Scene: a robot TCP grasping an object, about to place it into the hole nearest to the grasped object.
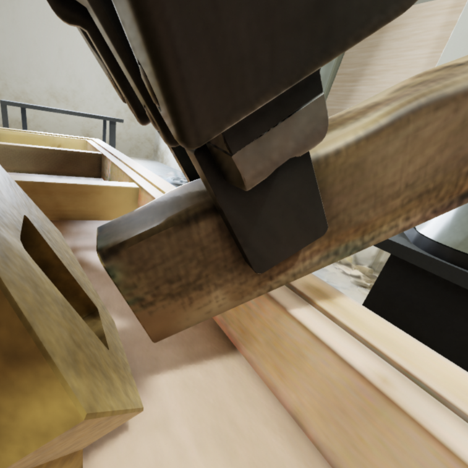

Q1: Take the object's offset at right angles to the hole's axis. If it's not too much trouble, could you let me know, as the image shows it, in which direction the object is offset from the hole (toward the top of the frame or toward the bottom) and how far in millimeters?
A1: Toward the bottom of the frame, 8.9 mm

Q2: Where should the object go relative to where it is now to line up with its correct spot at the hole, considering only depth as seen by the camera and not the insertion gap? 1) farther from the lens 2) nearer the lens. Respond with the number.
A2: 2

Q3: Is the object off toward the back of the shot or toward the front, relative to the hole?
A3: Toward the back

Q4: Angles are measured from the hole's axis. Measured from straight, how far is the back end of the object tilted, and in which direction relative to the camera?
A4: 8°, toward the camera

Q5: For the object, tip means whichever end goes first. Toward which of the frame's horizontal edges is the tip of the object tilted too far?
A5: Toward the top edge

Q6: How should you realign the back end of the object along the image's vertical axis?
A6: Tilt it up
